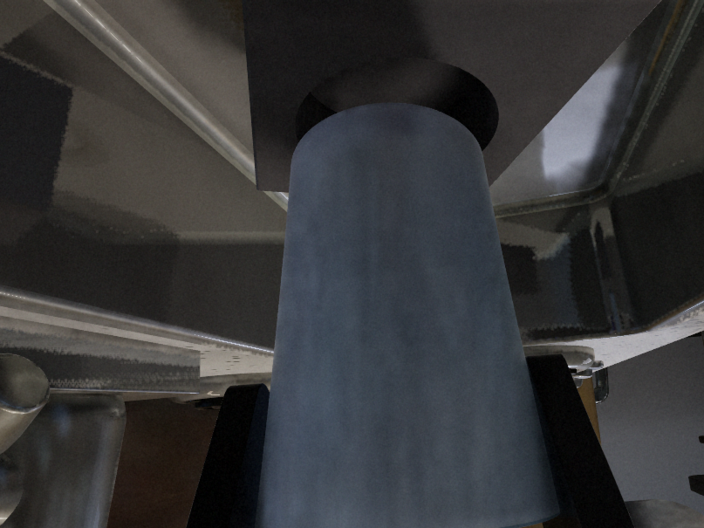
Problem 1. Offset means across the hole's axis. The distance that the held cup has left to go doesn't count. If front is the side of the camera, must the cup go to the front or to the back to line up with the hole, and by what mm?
To the back, 3 mm.
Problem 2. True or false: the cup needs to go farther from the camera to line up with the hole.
True
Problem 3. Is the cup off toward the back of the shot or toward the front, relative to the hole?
Toward the front
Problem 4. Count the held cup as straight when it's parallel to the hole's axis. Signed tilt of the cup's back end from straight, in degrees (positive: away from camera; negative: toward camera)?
-6°
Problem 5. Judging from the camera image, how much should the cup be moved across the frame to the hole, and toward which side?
3 mm toward the right
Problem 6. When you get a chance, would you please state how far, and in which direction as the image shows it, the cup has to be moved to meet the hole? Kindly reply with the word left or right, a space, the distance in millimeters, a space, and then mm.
right 3 mm
